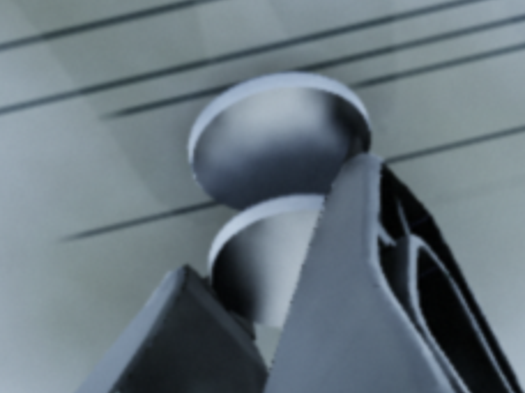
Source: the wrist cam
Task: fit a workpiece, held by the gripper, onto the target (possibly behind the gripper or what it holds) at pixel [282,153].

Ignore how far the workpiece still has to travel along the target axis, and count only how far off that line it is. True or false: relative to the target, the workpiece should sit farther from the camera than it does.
False
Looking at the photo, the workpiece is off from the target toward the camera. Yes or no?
No
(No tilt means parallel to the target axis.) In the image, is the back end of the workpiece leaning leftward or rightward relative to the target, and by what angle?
Leftward, 4°
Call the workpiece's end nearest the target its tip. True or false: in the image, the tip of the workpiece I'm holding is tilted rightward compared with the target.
True
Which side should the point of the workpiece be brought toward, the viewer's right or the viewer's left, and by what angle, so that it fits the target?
The viewer's left, 4°
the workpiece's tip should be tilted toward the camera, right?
yes
